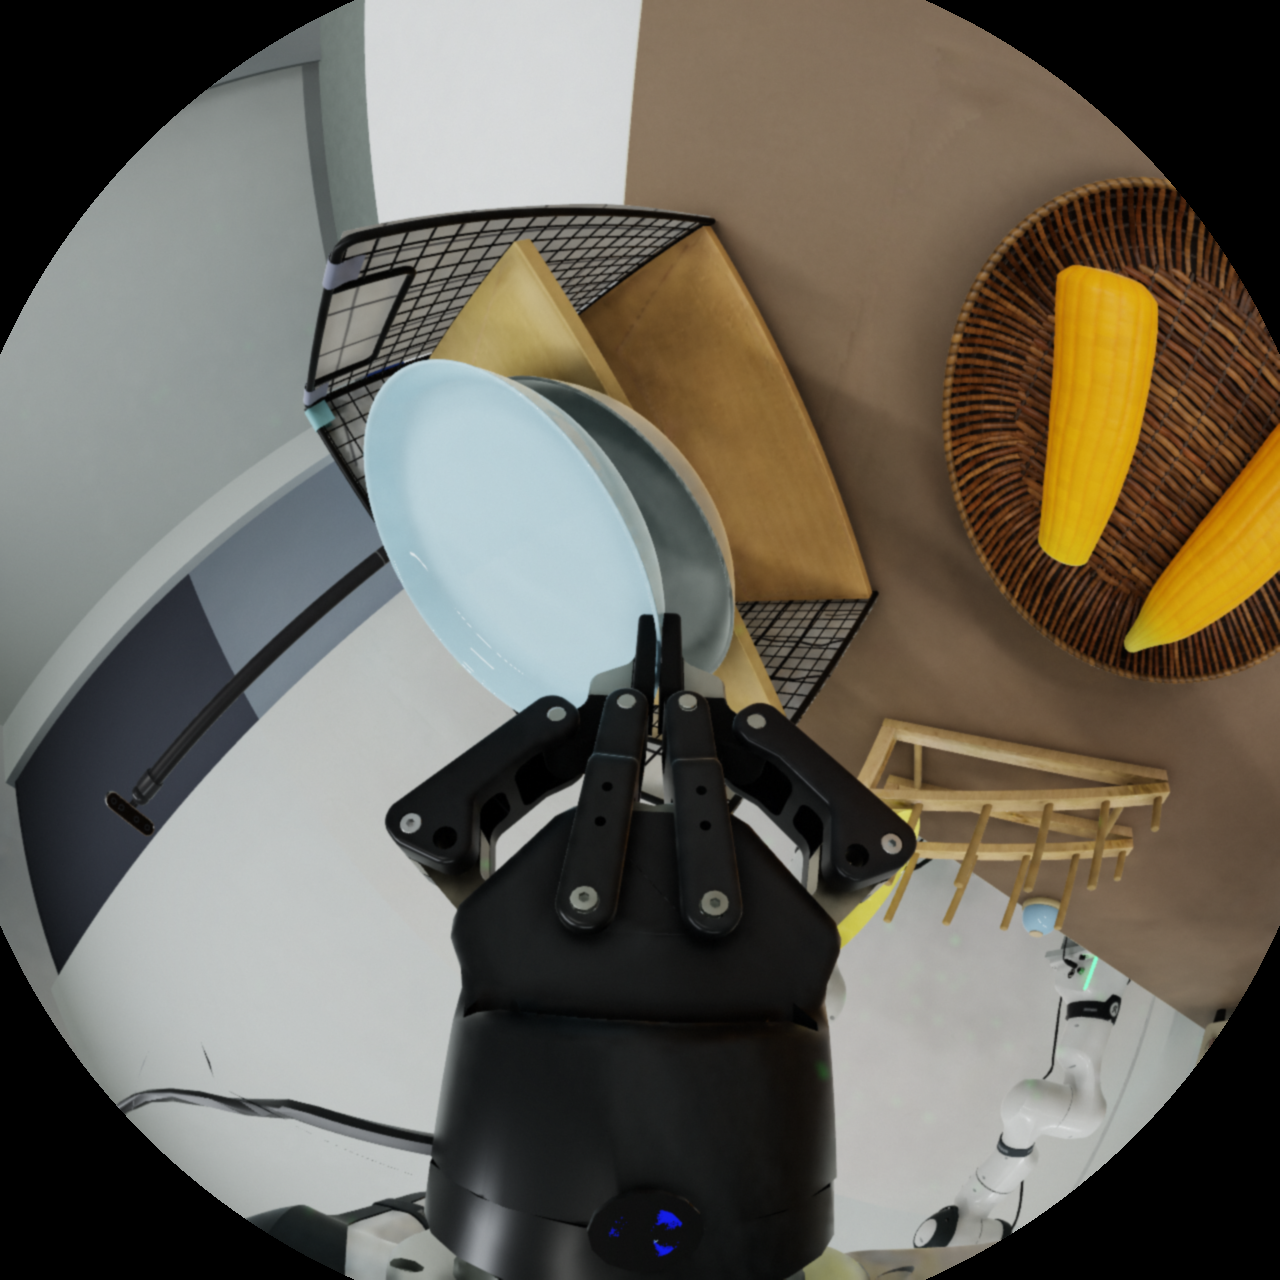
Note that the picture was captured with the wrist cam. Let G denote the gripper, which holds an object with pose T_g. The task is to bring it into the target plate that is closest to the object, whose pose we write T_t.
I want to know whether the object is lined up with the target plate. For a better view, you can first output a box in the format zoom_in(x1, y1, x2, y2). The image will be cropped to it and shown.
zoom_in(210, 140, 870, 800)
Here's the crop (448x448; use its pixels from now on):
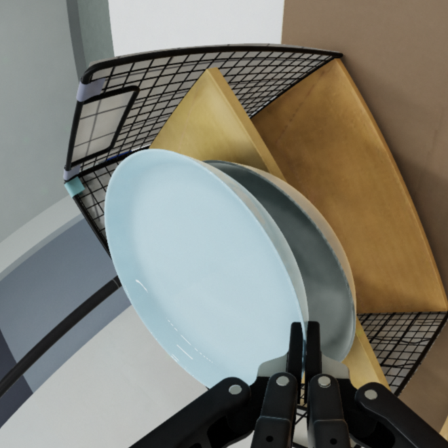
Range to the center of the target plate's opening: 24.3 cm
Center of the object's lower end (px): (206, 278)
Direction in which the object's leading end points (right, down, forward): [0.56, -0.57, 0.60]
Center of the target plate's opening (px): (244, 279)
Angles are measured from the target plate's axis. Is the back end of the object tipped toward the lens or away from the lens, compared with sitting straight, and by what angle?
Toward the lens, 8°
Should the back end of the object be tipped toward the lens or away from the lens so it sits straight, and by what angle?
Away from the lens, 8°
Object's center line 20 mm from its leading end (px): (184, 293)
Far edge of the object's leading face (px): (170, 311)
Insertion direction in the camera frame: [0.60, -0.64, 0.48]
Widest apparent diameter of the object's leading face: 236 px
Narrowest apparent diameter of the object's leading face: 137 px
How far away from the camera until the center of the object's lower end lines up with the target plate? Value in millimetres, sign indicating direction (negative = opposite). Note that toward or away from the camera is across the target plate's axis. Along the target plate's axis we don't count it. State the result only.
9.8
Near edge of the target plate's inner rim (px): (318, 231)
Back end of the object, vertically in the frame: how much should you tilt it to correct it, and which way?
3°, down
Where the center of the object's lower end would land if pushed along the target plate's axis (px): (235, 256)
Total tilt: 8°
